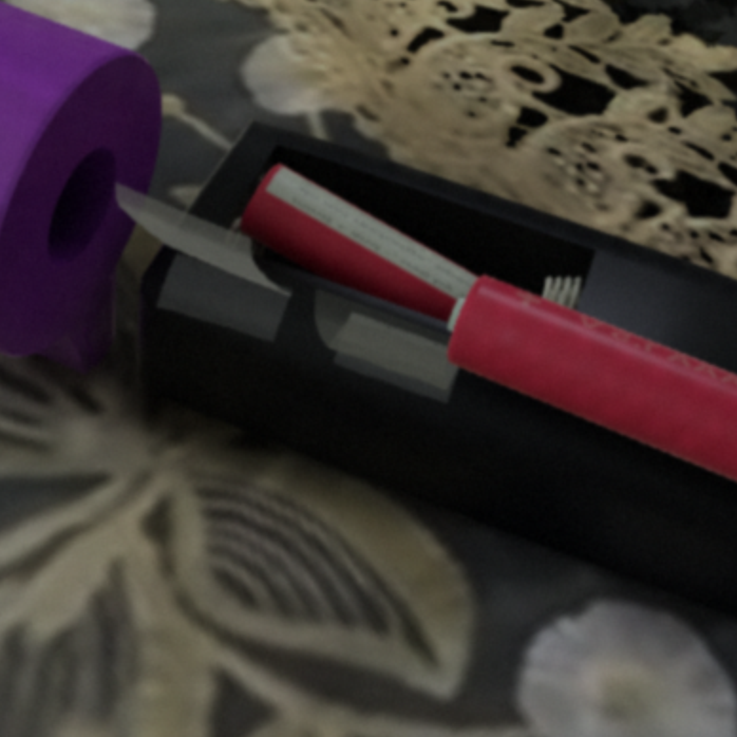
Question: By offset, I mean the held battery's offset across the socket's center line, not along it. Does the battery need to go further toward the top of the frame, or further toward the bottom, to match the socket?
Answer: Further toward the bottom

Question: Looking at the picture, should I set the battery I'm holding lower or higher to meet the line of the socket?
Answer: lower

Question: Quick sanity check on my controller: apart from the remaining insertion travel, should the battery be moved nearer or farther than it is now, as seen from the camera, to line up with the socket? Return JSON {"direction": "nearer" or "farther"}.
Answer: {"direction": "farther"}

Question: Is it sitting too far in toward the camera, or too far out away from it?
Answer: Too far in toward the camera
